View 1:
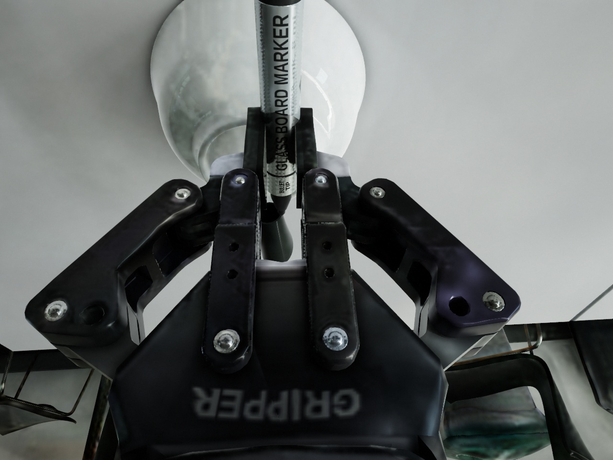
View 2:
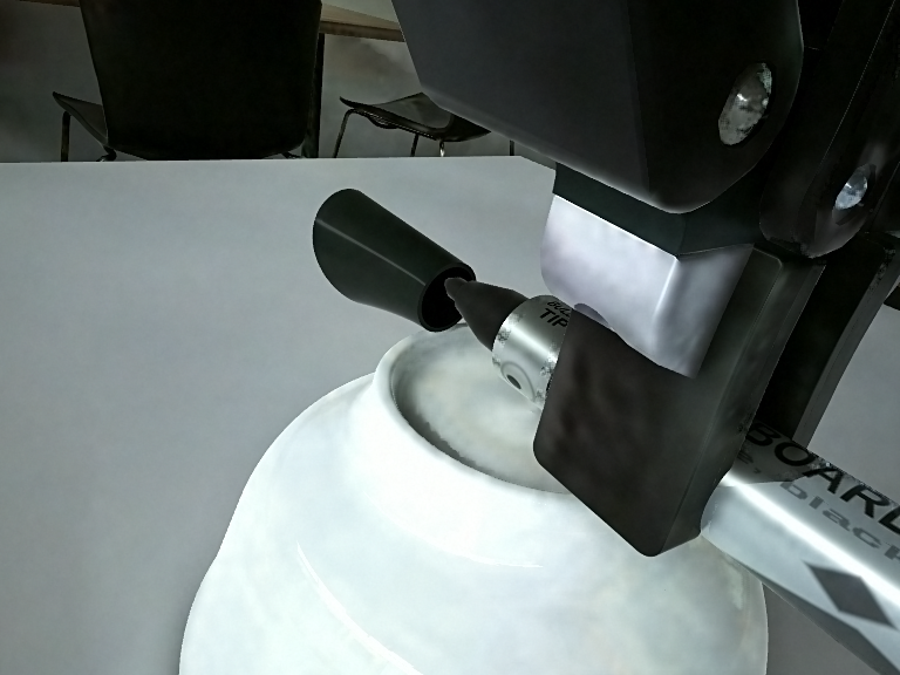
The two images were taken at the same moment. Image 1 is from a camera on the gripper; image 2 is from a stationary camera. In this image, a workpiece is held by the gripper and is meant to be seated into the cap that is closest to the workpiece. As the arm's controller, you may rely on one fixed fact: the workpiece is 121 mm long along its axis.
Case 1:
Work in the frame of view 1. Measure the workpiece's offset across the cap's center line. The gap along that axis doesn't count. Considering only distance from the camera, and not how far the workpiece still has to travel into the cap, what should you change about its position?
Move it farther from the camera
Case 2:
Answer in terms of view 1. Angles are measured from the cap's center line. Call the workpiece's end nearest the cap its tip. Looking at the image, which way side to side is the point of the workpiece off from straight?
Left
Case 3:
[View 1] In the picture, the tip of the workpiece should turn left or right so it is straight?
right
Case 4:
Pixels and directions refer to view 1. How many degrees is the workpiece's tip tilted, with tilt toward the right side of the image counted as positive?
-6°
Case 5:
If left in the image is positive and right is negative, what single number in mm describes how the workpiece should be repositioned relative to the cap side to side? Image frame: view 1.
+6.7 mm
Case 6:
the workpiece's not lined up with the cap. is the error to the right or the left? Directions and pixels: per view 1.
to the right
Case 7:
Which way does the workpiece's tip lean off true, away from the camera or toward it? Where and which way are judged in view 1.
Away
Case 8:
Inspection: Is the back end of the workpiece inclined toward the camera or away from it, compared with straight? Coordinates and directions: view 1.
The back end is inclined 3° toward the camera.
